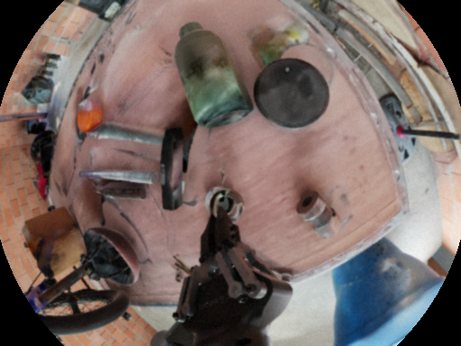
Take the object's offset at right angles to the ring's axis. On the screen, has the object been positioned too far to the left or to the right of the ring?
It has been positioned too far to the right.
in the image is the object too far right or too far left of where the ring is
too far right
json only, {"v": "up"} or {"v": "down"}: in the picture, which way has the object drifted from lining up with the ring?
{"v": "up"}
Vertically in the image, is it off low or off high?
High
